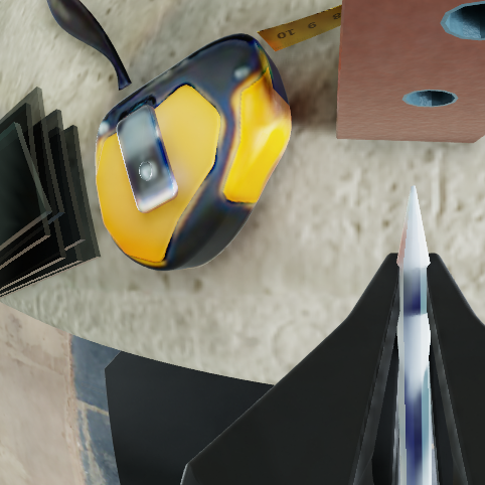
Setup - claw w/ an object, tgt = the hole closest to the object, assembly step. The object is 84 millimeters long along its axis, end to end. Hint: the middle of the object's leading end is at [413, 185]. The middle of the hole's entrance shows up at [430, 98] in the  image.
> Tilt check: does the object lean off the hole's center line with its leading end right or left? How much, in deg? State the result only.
Right, 1°
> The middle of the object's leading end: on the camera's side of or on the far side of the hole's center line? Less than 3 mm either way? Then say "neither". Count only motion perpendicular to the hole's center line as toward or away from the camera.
Camera's side
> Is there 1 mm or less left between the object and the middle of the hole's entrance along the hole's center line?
No
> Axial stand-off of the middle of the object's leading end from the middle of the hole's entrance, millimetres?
23.4 mm
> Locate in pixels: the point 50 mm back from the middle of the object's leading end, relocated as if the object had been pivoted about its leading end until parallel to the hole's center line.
[416, 397]
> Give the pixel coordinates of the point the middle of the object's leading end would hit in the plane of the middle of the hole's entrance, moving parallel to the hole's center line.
[412, 89]
